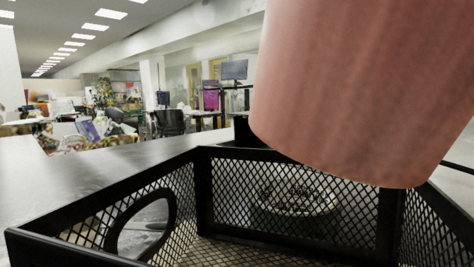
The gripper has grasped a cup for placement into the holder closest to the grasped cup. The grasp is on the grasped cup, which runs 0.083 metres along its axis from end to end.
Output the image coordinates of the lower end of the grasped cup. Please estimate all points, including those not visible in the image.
(325, 147)
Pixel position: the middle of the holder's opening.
(265, 183)
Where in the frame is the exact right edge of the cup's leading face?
(411, 172)
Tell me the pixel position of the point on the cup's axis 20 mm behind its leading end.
(346, 90)
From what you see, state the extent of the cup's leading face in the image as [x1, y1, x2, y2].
[248, 120, 419, 192]
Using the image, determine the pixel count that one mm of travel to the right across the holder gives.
2.8
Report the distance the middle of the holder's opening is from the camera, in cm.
8.8 cm
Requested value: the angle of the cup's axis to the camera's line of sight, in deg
76
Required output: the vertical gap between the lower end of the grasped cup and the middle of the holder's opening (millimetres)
12.9
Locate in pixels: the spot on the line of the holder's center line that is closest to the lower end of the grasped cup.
(265, 148)
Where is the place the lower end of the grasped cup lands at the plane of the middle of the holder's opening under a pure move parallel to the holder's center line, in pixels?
(324, 182)
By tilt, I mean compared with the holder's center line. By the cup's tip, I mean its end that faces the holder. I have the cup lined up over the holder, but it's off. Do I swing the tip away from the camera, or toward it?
Toward the camera.
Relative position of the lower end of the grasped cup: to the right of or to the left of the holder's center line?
Right
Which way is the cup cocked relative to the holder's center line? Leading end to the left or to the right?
Left
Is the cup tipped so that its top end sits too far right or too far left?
right
